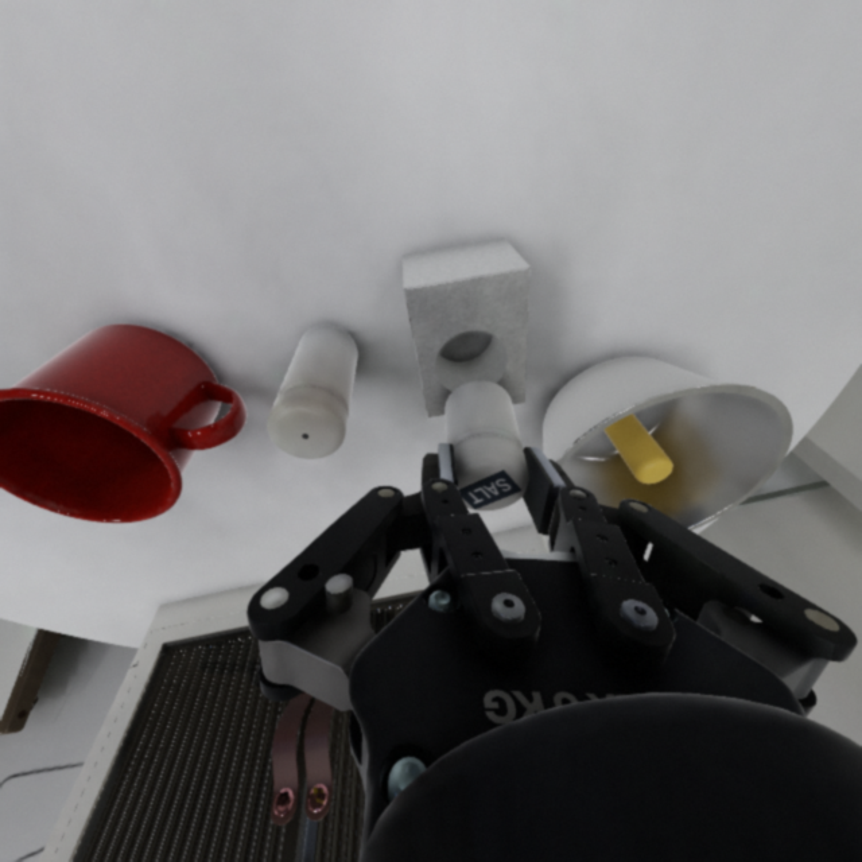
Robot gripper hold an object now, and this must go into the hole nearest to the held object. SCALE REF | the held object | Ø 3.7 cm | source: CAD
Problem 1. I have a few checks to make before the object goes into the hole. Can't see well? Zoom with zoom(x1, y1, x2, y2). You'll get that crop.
zoom(270, 300, 560, 590)
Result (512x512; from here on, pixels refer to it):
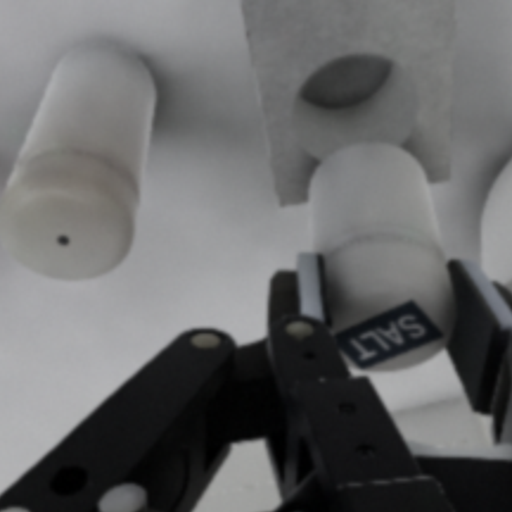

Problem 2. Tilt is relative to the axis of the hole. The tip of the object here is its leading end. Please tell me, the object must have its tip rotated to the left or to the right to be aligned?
To the left.

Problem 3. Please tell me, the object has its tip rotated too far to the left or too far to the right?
Too far to the right.

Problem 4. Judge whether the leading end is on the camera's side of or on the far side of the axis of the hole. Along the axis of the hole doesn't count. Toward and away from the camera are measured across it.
far side

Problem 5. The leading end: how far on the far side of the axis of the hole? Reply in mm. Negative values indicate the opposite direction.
23.3
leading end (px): (366, 186)
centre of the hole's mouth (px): (355, 113)
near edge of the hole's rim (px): (339, 57)
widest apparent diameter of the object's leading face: 114 px
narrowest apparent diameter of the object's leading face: 89 px
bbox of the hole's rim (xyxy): [291, 53, 418, 166]
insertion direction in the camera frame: [-0.07, -0.65, 0.76]
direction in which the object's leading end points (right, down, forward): [0.02, -0.67, 0.74]
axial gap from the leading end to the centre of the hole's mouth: 6.2 mm
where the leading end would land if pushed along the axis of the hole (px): (363, 175)
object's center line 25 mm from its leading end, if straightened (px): (381, 238)
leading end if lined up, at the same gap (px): (358, 124)
